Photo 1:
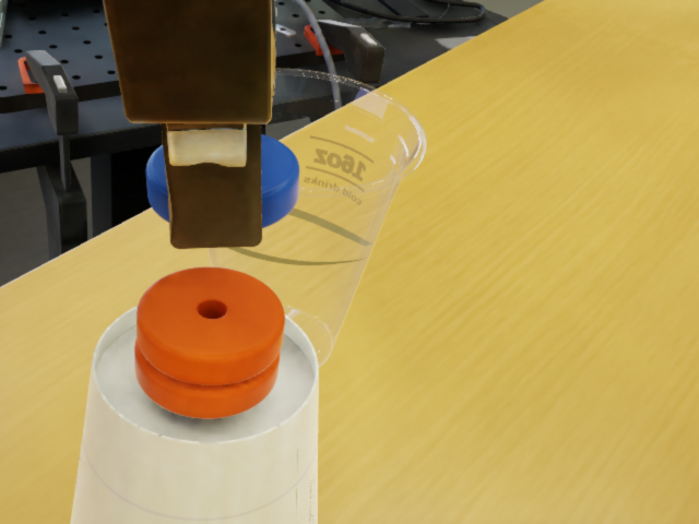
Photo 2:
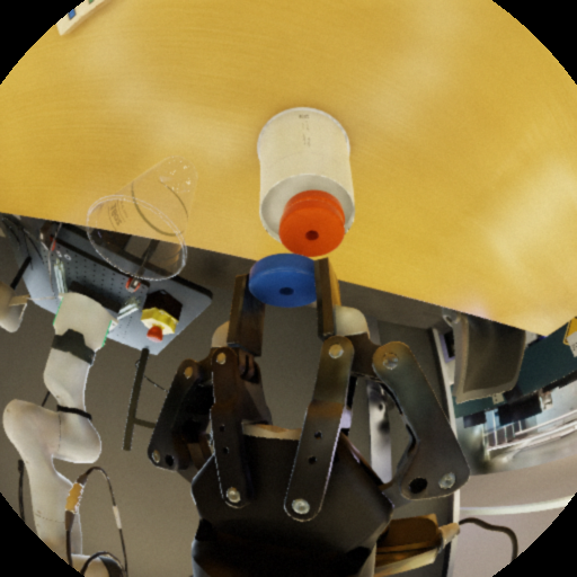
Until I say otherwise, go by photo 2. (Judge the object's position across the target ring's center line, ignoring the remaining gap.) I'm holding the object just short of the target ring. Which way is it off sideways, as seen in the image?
Left.
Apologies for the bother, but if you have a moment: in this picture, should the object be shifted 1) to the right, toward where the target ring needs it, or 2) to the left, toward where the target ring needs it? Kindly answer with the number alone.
1
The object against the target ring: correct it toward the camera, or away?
toward the camera
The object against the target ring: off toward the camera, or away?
away
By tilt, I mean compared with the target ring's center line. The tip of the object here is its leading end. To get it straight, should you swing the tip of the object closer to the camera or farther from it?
farther
